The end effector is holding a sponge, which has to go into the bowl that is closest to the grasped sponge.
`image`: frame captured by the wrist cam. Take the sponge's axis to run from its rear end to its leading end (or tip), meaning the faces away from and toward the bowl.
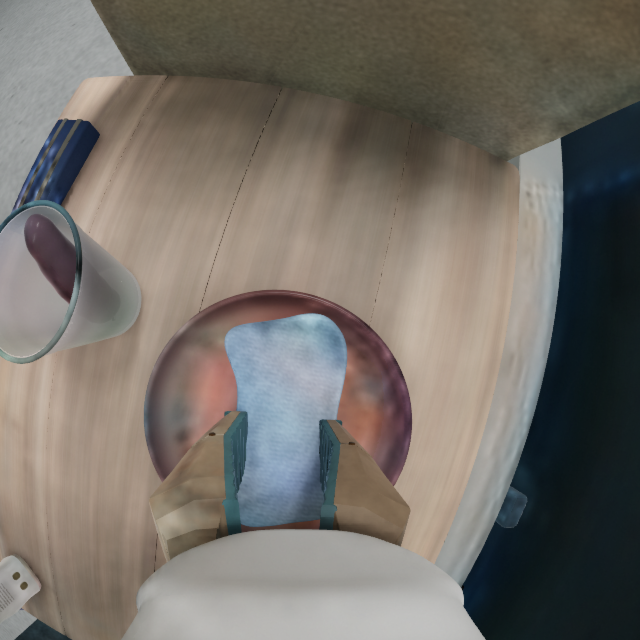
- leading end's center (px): (285, 420)
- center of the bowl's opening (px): (275, 433)
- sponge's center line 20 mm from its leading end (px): (285, 422)
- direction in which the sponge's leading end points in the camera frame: [-0.09, 0.25, 0.97]
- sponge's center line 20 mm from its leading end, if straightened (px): (285, 428)
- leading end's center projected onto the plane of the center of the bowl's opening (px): (286, 409)
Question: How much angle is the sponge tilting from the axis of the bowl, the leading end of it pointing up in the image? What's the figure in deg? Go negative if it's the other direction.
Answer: -11
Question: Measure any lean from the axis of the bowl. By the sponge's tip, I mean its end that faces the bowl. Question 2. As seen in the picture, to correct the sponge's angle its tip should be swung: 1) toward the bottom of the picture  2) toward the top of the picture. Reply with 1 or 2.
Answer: 2
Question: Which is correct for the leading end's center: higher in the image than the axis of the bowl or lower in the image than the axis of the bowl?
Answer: higher
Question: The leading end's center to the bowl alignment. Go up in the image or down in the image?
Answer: down
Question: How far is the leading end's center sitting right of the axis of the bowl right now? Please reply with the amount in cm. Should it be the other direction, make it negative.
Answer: 0.79
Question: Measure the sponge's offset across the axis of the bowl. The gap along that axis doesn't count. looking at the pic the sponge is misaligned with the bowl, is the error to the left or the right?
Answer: to the right
